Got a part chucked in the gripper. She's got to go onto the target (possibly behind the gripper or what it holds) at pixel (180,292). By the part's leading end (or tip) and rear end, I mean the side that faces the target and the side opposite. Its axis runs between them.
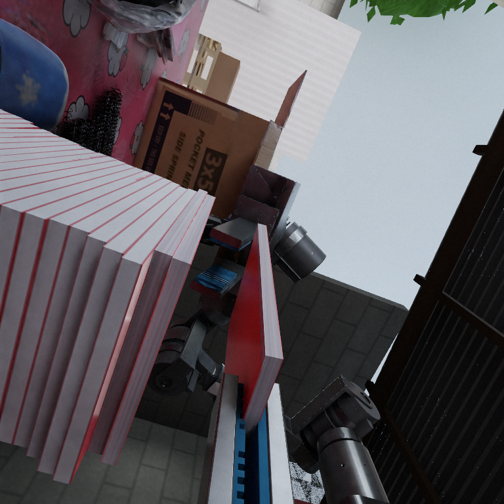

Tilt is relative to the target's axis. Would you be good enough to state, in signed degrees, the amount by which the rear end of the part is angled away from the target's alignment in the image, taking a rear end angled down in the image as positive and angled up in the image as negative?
-6°
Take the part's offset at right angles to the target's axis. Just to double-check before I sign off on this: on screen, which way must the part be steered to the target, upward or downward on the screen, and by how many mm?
Upward, 10.0 mm
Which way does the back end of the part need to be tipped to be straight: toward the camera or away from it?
The back end needs to be tipped away from the camera.
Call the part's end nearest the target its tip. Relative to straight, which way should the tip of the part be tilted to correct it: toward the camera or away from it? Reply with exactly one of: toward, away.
toward
